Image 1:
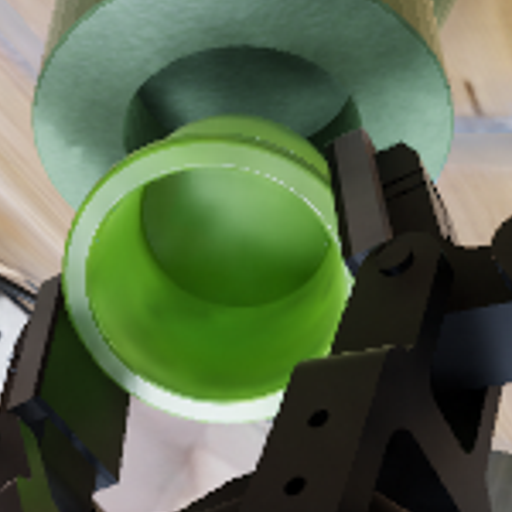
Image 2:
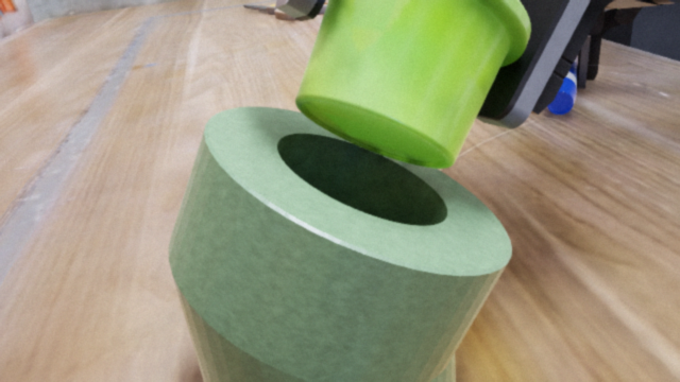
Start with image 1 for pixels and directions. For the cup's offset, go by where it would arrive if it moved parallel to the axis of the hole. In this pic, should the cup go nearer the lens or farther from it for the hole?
Nearer

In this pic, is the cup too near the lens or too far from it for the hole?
Too far

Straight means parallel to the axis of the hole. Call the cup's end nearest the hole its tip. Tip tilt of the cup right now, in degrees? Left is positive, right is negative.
-6°

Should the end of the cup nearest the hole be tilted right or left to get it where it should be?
left

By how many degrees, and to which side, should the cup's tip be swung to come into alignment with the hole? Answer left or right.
6 degrees, left

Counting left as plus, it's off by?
0.8 mm

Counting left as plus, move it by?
-0.8 mm

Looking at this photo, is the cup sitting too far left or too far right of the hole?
It's sitting too far left.

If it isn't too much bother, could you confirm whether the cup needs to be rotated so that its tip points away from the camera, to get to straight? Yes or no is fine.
No

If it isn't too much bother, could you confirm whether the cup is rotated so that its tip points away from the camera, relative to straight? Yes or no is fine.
Yes

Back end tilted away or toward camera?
toward
